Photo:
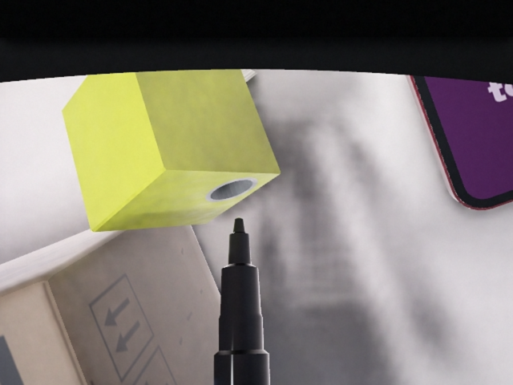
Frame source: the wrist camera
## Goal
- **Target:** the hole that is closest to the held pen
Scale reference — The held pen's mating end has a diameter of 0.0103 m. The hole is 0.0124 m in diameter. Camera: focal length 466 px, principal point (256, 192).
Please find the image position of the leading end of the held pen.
(238, 216)

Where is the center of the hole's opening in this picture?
(231, 190)

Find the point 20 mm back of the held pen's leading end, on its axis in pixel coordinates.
(240, 287)

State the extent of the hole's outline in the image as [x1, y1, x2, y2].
[210, 179, 252, 199]

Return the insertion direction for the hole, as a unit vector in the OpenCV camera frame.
[-0.33, -0.90, 0.29]

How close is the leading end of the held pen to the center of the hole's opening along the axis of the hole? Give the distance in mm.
7 mm

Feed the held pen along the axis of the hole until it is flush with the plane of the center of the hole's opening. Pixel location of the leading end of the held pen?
(231, 194)

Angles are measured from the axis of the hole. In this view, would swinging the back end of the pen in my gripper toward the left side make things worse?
Yes

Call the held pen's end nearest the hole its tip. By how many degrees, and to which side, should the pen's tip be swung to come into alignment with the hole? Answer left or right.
17.4 degrees, left

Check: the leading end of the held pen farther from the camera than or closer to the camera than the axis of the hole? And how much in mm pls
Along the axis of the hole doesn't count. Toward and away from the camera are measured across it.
4 mm farther

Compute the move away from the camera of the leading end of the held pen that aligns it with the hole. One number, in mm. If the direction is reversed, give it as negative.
-4

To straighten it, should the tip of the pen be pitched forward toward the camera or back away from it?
The tip should be pitched forward toward the camera.

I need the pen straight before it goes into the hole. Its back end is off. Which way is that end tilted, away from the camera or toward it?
Toward the camera.
